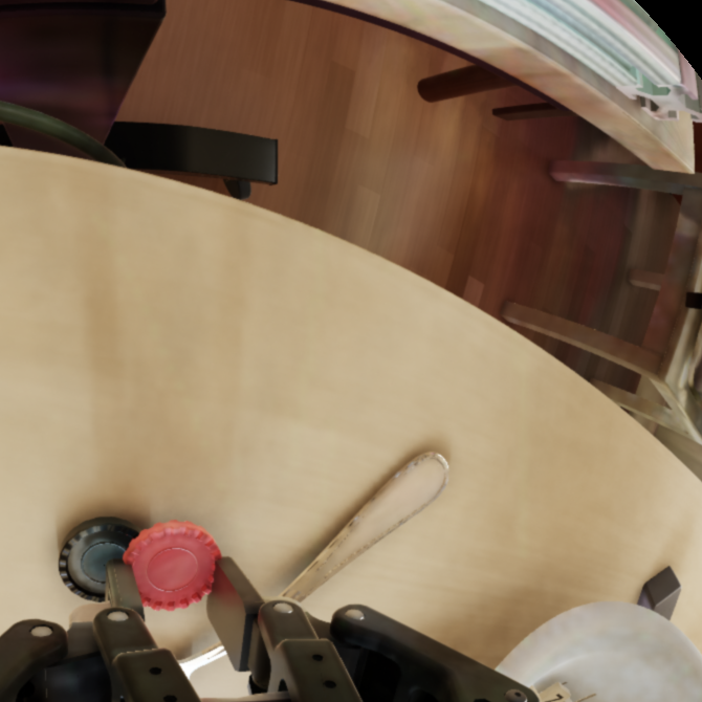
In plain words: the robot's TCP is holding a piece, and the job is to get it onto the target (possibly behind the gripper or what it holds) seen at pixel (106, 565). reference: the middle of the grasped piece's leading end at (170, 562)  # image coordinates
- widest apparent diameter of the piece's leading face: 99 px
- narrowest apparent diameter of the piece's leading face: 80 px
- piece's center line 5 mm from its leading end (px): (173, 571)
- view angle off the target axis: 34 degrees
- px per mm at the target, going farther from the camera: 2.5
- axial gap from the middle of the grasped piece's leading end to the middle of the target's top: 7.5 mm
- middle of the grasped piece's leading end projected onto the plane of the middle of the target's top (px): (166, 550)

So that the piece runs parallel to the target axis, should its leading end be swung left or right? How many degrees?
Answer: 1 degree right

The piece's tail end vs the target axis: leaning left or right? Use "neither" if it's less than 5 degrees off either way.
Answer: neither

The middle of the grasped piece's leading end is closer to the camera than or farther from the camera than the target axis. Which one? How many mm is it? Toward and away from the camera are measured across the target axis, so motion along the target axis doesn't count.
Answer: 0.6 mm closer

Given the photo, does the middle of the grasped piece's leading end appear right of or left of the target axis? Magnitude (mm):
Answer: 20.7 mm right

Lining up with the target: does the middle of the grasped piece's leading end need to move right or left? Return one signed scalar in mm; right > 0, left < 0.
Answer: -20.7
